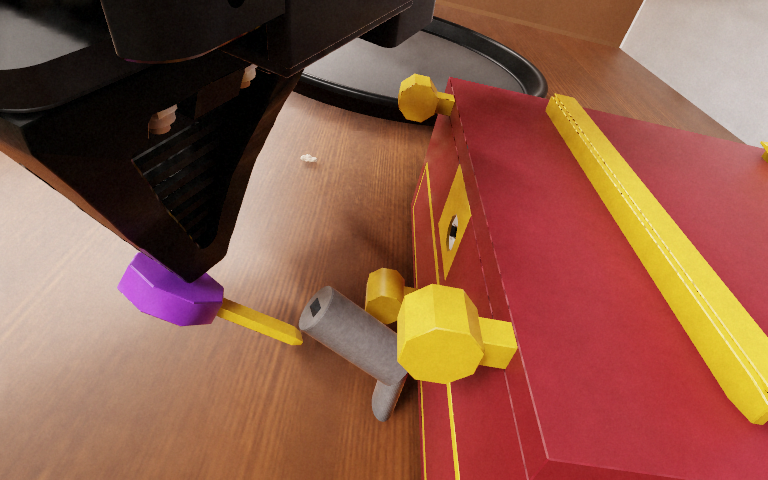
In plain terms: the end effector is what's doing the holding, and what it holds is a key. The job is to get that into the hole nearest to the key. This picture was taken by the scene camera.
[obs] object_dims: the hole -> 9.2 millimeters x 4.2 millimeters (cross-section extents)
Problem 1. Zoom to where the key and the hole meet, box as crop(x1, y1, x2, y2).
crop(210, 260, 360, 410)
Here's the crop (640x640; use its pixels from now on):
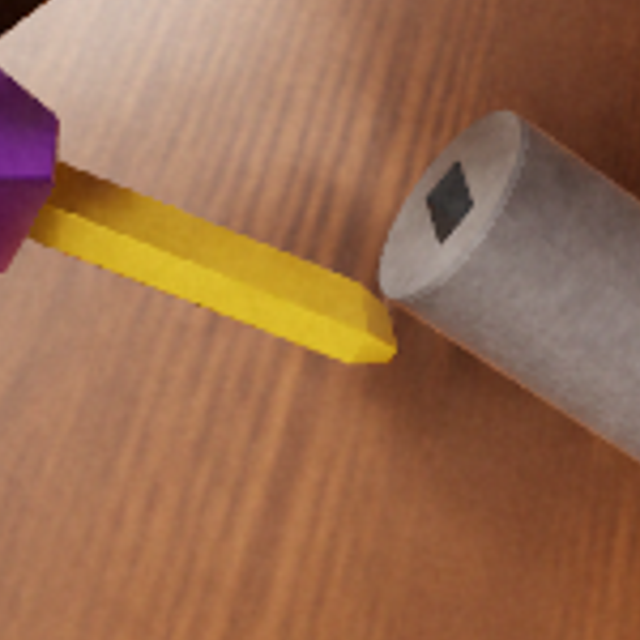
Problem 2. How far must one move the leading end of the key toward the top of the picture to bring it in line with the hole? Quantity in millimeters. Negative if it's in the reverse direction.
10.7
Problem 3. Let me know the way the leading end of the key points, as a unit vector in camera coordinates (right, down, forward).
[0.82, 0.43, 0.38]
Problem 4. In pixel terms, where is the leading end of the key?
(390, 336)
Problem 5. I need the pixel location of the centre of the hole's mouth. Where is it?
(449, 202)
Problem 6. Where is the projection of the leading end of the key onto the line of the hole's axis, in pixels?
(444, 198)
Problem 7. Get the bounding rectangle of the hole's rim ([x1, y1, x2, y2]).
[425, 158, 474, 247]
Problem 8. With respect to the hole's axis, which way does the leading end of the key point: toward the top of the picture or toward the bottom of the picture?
Up
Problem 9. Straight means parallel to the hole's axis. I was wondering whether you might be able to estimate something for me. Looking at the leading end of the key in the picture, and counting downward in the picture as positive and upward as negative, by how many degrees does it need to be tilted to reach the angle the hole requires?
+10.2°
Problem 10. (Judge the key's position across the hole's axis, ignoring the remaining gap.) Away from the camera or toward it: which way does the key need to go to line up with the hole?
away
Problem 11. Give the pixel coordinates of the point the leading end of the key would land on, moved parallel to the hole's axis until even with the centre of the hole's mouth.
(394, 339)
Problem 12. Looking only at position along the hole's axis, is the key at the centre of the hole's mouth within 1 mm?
Yes
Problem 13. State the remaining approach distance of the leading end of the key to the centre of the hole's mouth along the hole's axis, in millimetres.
0.5 mm
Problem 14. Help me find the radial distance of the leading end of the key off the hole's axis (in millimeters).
12.6 mm
